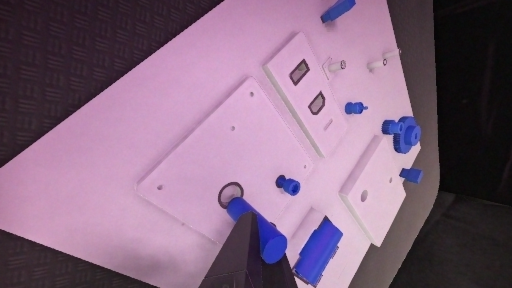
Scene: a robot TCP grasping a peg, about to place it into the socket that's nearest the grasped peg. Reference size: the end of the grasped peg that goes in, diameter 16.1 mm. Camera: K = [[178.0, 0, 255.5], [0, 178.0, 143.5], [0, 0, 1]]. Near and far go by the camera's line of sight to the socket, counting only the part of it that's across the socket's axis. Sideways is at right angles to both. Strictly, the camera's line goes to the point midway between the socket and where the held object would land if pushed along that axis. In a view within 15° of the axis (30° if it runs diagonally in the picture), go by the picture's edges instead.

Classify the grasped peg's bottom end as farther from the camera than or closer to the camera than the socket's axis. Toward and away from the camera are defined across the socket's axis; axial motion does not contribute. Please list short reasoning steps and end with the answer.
Leading end at (236, 206), socket at (231, 195)
Gap along the axis ≈ 6.2 mm
Pushed straight in, it lands at (232, 203)
Its miss has a component of 6.1 px farther from the camera
Scale that way ≈ 1.06 px/mm
Offset = 6.1 / 1.06 = 5.8 mm
So: farther
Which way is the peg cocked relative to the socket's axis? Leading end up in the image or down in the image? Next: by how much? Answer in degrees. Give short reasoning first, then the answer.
Leading end at (236, 206)
30 mm back along its center line: (256, 228)
If it were straight, that would be at (256, 227)
The difference has a component of 0.6 px down in the image
At about 1.71 px/mm, that's 0.6 / 1.71 = 0.4 mm
Its tail end leans asin(0.4 / 30) = 1° that way, so its leading end points up in the image
So: 1° up
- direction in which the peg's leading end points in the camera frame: [-0.52, -0.16, 0.84]
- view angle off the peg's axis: 38°
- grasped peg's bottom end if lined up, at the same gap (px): (234, 198)
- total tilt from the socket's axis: 2°
